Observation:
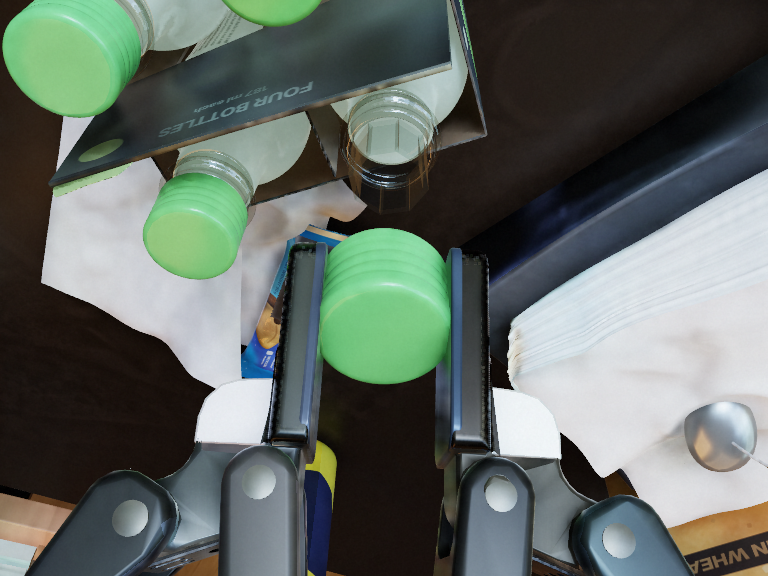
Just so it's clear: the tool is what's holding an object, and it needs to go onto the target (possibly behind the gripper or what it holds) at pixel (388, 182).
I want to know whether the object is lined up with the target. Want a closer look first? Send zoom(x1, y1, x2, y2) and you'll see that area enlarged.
zoom(220, 30, 630, 440)
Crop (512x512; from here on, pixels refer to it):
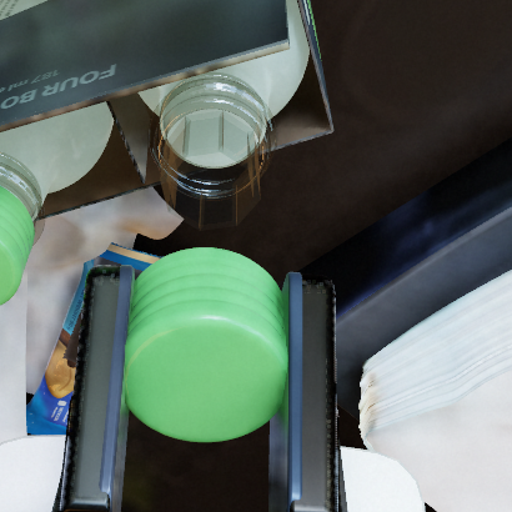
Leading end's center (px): [205, 311]
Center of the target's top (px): [210, 189]
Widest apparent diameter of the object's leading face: 160 px
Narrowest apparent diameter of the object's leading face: 127 px
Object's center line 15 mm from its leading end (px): [203, 373]
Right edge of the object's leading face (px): [285, 314]
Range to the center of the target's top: 17.2 cm
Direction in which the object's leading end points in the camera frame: [0.01, -0.62, 0.78]
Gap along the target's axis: 42 mm
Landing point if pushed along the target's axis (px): [211, 170]
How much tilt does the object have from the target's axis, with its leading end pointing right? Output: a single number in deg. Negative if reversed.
-1
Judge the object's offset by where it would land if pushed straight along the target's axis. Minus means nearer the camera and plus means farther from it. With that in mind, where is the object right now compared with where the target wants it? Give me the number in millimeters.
-5 mm
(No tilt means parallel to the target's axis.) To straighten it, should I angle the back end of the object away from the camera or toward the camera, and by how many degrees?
Away from the camera, 3 degrees
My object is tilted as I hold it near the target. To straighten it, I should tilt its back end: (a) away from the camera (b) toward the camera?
a
